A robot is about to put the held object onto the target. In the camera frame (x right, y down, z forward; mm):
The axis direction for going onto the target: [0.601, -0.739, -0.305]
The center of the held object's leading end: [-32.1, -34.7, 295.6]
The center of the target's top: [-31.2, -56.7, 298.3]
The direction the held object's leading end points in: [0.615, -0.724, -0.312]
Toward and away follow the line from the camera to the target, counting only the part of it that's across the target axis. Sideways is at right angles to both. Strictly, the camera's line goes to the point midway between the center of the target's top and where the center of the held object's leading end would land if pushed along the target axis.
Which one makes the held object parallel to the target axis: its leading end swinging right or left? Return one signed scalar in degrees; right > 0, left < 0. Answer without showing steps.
-1
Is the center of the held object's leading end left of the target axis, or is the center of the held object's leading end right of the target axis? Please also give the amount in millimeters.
right, 11.5 mm
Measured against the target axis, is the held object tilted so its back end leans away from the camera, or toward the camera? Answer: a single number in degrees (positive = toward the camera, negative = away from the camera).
-1
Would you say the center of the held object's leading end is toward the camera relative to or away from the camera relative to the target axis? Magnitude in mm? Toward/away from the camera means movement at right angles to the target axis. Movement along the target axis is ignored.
toward, 10.2 mm
